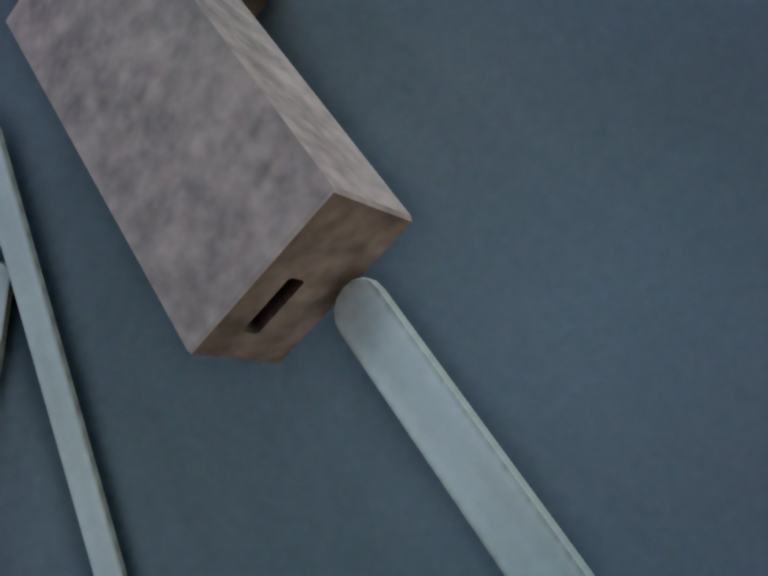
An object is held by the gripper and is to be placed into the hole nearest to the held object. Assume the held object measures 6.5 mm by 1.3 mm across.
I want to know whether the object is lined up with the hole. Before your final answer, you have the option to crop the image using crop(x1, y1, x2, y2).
crop(170, 166, 580, 576)
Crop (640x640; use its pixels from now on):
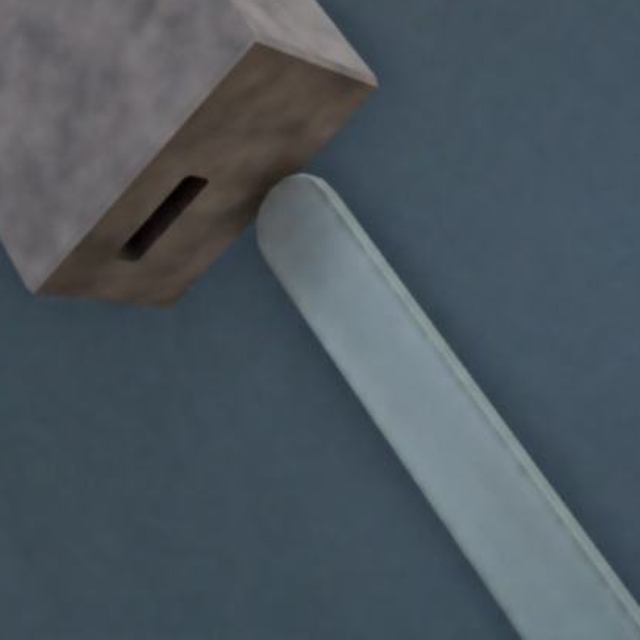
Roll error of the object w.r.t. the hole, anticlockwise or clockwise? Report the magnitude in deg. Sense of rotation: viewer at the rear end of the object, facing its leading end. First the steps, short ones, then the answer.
Across its leading end, its midline runs from (250, 221) to (299, 159)
Matched to the hole, that would run from (246, 221) to (303, 159)
So it's rolled about 8° anticlockwise
Final answer: 8 deg anticlockwise
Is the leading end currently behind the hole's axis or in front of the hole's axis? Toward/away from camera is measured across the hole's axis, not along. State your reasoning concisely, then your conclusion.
Leading end at (274, 190), hole at (161, 219)
Gap along the axis ≈ 0.9 mm
Pushed straight in, it lands at (267, 180)
Its miss has a component of 25.3 px away from the viewer
Scale that way ≈ 8.24 px/mm
Offset = 25.3 / 8.24 = 3.1 mm
Final answer: behind
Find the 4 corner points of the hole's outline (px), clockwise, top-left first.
(187, 174), (211, 179), (136, 262), (111, 259)
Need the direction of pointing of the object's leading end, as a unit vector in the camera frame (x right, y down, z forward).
[-0.53, -0.72, 0.45]
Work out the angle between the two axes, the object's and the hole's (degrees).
1
